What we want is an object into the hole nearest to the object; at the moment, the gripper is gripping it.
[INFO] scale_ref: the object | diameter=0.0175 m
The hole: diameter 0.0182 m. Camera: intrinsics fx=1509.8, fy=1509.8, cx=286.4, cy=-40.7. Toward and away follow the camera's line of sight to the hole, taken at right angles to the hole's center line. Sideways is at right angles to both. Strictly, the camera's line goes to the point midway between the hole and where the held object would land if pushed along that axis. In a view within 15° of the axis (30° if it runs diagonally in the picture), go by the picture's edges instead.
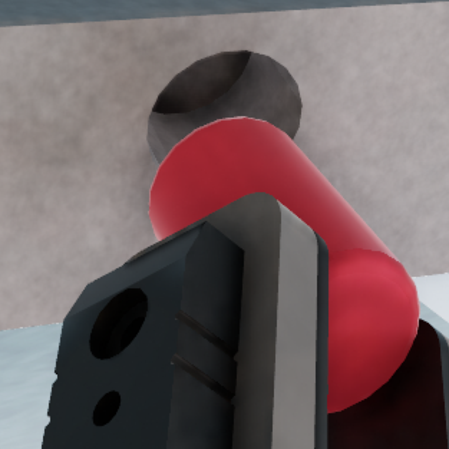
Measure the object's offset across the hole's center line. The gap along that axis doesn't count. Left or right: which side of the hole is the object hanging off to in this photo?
left

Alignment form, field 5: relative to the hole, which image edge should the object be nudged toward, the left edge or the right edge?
Right edge

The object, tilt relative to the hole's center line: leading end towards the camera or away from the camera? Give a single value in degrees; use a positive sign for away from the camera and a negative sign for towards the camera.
1

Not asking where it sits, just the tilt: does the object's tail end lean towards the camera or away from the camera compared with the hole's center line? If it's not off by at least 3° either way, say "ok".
ok

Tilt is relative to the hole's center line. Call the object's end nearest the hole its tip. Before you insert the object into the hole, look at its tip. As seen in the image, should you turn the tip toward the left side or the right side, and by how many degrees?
The right side, 5 degrees

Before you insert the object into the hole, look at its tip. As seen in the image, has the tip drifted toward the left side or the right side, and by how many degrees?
The left side, 5 degrees
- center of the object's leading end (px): (222,185)
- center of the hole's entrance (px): (225,122)
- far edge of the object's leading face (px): (254,240)
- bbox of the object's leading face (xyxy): [144, 112, 296, 256]
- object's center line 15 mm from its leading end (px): (278,259)
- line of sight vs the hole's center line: 36°
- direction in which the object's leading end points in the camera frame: [-0.41, -0.36, 0.84]
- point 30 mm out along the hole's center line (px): (320,282)
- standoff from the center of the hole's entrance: 0.9 cm
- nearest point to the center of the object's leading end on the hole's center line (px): (251,165)
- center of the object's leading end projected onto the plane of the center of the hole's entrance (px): (198,141)
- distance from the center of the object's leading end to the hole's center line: 0.4 cm
